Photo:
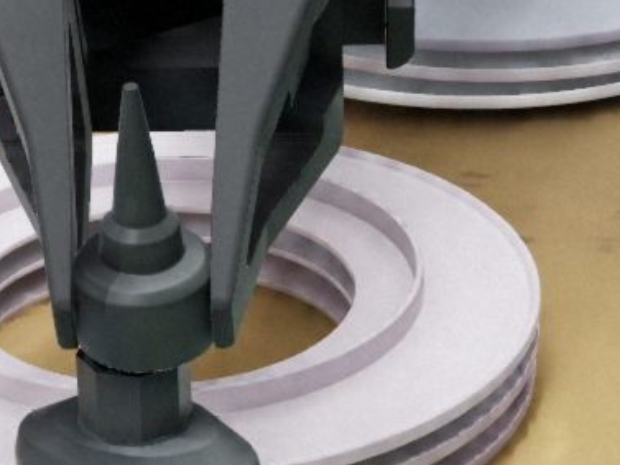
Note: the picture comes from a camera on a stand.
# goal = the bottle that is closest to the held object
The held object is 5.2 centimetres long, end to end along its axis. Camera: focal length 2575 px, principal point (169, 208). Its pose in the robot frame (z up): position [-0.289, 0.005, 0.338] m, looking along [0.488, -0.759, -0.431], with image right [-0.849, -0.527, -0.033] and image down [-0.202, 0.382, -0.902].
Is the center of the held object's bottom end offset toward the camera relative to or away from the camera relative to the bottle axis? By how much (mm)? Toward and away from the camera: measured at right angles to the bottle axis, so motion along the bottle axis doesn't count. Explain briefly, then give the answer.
Leading end at (147, 330), bottle at (132, 349)
Gap along the axis ≈ 5.0 mm
Pushed straight on, it lands at (148, 354)
Its miss has a component of 5.4 px toward the camera
Scale that way ≈ 2.61 px/mm
Offset = 5.4 / 2.61 = 2.1 mm
Answer: 2.1 mm toward
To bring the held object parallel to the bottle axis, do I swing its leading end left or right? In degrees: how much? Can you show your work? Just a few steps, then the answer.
Leading end at (147, 330)
50 mm back along its center line: (131, 96)
If it were straight, that would be at (136, 77)
The difference has a component of 6.5 px left
At about 5.78 px/mm, that's 6.5 / 5.78 = 1.1 mm
Its top leans asin(1.1 / 50) = 1° that way, so its leading end points right
Answer: 1° left
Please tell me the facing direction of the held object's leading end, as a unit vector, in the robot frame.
[0.06, -0.13, -0.99]
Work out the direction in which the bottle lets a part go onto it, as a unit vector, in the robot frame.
[0.00, 0.00, -1.00]
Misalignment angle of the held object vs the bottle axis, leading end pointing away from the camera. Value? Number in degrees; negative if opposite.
8
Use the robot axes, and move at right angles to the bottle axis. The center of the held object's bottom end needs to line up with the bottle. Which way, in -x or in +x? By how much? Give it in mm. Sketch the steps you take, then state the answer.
Move right ≈ -2.8 mm, along [-0.83, -0.55, 0.00]
Move away from the camera ≈ 2.1 mm, along [0.55, -0.83, 0.00]
x: -2.8 × -0.83 + 2.1 × 0.55 = 3.5 mm
Answer: 3.5 mm +x
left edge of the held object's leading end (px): (75, 334)
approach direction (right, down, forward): [0.03, 0.90, 0.43]
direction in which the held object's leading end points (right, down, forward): [0.05, 0.83, 0.55]
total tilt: 8°
